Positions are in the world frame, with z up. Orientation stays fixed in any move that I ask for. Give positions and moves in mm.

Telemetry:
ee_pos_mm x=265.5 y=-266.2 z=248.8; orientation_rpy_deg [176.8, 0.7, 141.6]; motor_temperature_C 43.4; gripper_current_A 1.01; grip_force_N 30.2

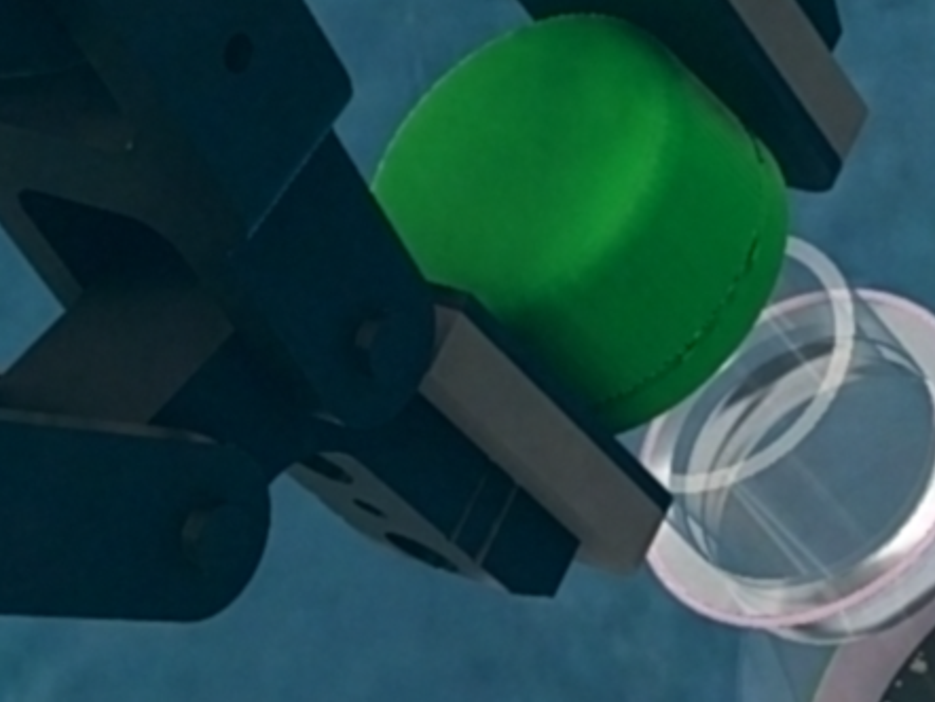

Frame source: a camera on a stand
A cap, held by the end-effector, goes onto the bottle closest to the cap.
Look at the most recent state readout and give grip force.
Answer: 30.2 N

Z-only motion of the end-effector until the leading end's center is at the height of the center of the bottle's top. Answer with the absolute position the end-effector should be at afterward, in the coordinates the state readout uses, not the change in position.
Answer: x=265.5 y=-266.2 z=236.5
